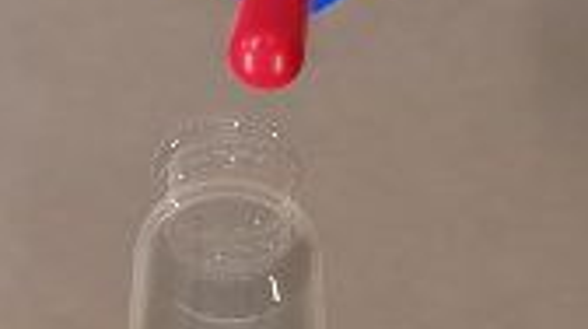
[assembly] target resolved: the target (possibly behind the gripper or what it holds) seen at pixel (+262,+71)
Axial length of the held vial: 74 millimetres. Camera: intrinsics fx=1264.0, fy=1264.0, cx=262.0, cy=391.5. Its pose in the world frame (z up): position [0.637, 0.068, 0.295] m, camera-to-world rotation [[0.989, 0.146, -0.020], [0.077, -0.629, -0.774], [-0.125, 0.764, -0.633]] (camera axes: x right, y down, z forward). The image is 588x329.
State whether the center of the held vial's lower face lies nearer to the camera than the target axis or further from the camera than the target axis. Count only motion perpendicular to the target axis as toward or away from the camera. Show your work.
Leading end at (228, 170), target at (262, 71)
Gap along the axis ≈ 21.3 mm
Pushed straight on, it lands at (247, 85)
Its miss has a component of 16.6 px further from the camera
Scale that way ≈ 5.03 px/mm
Offset = 16.6 / 5.03 = 3.3 mm
Final answer: further
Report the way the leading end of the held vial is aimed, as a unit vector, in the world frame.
[-0.14, 0.01, -0.99]
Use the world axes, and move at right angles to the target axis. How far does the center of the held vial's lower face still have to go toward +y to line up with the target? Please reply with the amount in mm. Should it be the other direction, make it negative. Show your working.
Move to the right ≈ 2.0 mm, along [0.99, -0.10, 0.00]
Move further from the camera ≈ -3.3 mm, along [-0.10, -0.99, 0.00]
y: 2.0 × -0.1 + -3.3 × -0.99 = 3.1 mm
Final answer: 3.1
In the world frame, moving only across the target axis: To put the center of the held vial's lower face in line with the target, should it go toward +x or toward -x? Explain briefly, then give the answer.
Move to the right ≈ 2.0 mm, along [0.99, -0.10, 0.00]
Move further from the camera ≈ -3.3 mm, along [-0.10, -0.99, 0.00]
x: 2.0 × 0.99 + -3.3 × -0.1 = 2.3 mm
Final answer: +x
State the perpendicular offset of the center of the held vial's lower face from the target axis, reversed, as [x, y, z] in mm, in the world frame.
[2.3, 3.1, 0.0]
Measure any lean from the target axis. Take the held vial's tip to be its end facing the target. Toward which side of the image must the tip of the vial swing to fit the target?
Right
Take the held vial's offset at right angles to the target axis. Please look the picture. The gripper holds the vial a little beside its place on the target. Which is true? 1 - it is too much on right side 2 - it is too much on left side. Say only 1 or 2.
2
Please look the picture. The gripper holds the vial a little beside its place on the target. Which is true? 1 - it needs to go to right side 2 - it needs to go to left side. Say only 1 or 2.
1
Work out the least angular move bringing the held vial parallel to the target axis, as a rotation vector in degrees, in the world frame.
[-1, -8, 0]
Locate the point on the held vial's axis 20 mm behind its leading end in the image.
(227, 264)
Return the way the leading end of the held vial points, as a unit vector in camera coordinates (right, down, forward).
[-0.01, -0.78, 0.62]
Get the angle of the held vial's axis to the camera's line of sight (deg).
42
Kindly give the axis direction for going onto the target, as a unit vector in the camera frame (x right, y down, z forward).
[0.13, -0.76, 0.63]
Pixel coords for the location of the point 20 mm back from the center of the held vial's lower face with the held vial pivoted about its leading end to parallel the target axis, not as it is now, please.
(208, 261)
